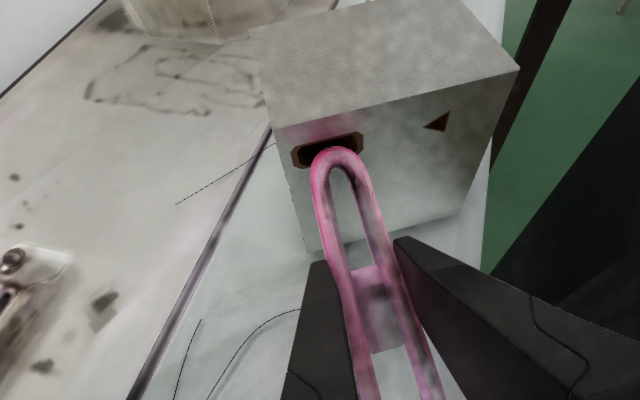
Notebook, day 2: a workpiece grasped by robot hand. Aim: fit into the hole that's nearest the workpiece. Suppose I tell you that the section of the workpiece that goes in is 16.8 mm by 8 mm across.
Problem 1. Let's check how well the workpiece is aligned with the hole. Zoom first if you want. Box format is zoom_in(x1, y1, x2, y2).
zoom_in(210, 120, 470, 380)
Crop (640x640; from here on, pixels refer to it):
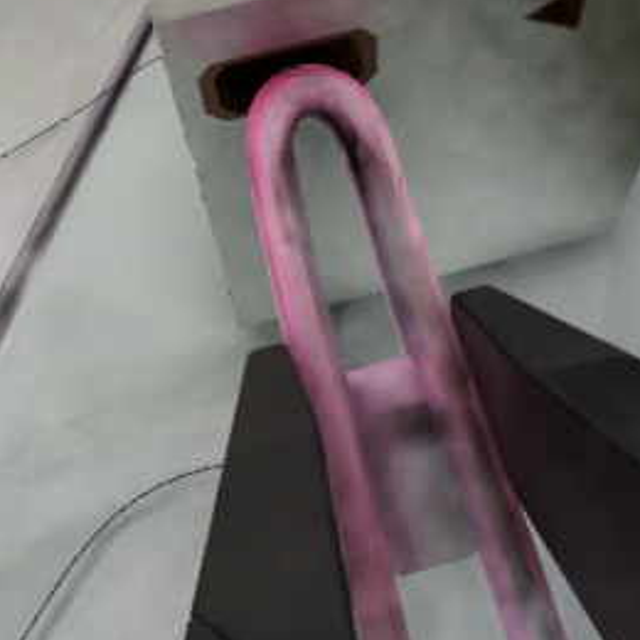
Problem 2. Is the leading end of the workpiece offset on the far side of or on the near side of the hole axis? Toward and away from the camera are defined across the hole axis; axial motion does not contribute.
near side
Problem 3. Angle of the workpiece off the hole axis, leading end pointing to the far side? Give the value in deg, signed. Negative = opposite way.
-19
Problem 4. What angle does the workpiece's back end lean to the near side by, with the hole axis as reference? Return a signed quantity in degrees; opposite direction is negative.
-19
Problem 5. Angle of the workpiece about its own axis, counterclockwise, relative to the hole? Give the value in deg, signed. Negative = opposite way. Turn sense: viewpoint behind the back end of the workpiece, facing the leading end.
-1
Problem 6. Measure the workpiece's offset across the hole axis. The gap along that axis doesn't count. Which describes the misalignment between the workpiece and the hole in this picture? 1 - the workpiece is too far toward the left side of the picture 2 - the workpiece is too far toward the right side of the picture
2
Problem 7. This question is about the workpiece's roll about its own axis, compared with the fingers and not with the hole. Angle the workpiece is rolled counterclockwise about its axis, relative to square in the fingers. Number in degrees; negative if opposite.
1
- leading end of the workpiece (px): (294, 73)
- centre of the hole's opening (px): (290, 76)
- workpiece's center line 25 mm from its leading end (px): (355, 283)
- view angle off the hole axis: 50°
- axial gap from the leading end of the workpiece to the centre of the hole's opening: 1.3 mm
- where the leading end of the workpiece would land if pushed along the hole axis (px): (292, 65)
